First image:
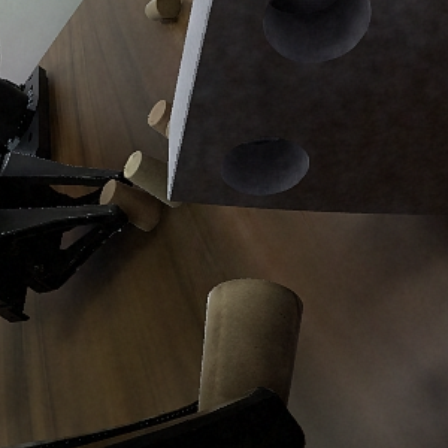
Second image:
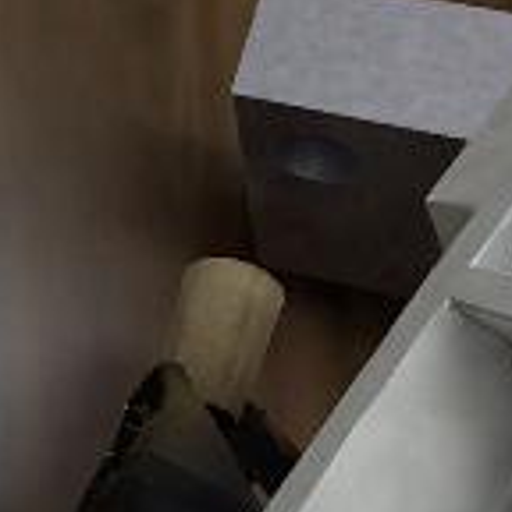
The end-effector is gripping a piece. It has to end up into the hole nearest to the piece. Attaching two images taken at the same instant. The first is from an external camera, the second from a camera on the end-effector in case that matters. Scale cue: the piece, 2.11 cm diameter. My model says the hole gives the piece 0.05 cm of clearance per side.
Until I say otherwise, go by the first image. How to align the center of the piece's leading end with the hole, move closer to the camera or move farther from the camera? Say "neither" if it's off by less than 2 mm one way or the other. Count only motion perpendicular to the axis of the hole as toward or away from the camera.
closer
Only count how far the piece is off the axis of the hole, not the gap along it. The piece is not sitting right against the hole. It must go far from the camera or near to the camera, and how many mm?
Near to the camera, by 7.2 mm.
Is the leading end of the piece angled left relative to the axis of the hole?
no
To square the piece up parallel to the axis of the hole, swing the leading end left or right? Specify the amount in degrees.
left, 10 degrees
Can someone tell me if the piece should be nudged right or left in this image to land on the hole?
It should be nudged right.
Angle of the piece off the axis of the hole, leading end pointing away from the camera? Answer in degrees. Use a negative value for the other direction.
6
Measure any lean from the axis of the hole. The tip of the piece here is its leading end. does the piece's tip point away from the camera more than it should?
yes
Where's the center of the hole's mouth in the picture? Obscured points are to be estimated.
(264, 168)
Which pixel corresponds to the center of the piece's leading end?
(255, 304)
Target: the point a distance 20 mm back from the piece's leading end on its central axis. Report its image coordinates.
(245, 383)
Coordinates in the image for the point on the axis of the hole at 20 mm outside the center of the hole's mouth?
(273, 234)
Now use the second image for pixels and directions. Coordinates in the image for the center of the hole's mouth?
(314, 158)
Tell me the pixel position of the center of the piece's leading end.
(234, 285)
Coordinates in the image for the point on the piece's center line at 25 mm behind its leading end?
(203, 392)
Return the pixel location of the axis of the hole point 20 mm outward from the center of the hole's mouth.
(291, 241)
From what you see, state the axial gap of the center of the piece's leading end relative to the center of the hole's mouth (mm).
33.7 mm
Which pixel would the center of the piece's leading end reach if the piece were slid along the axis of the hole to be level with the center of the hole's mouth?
(275, 143)
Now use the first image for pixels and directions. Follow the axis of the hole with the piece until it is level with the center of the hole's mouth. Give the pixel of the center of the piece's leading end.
(244, 188)
